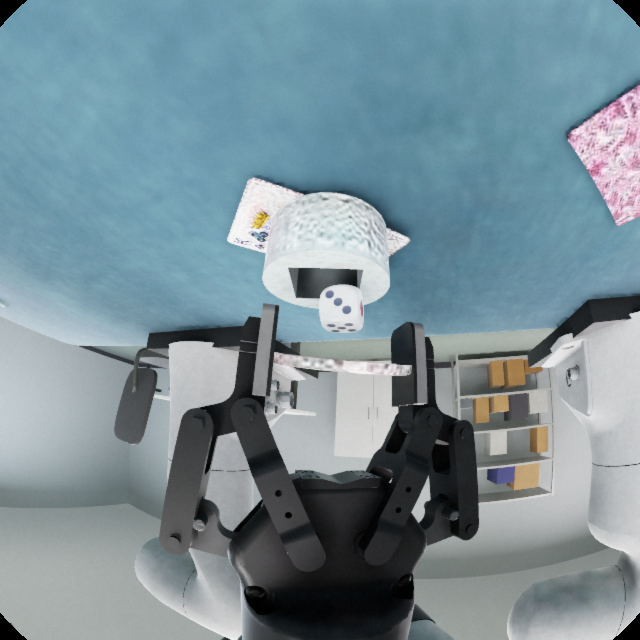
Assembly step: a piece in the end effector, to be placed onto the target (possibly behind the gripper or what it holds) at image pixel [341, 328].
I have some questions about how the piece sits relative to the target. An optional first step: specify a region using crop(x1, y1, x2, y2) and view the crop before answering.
crop(250, 260, 440, 450)
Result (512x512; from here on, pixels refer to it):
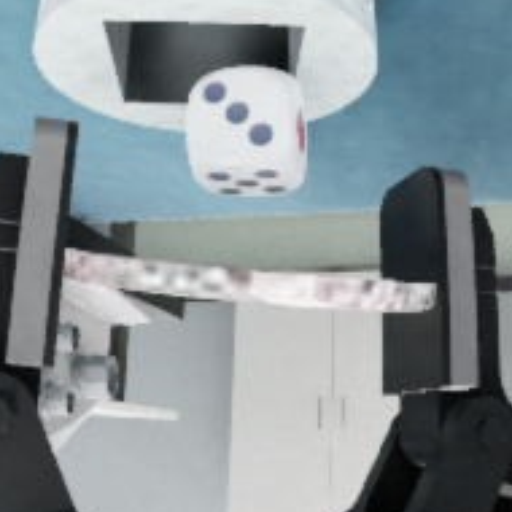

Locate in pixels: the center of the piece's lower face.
(247, 268)

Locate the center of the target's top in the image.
(247, 183)

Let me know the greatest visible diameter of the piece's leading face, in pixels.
379 px

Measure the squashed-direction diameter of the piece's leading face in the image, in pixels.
4 px

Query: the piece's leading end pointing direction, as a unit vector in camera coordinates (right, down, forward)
[0.10, -0.99, 0.12]

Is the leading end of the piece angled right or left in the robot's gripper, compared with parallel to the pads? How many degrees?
0°

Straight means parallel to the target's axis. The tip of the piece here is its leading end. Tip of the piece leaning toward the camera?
Yes

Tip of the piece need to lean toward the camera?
No

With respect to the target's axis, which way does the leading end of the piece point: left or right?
right

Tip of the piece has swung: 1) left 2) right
2
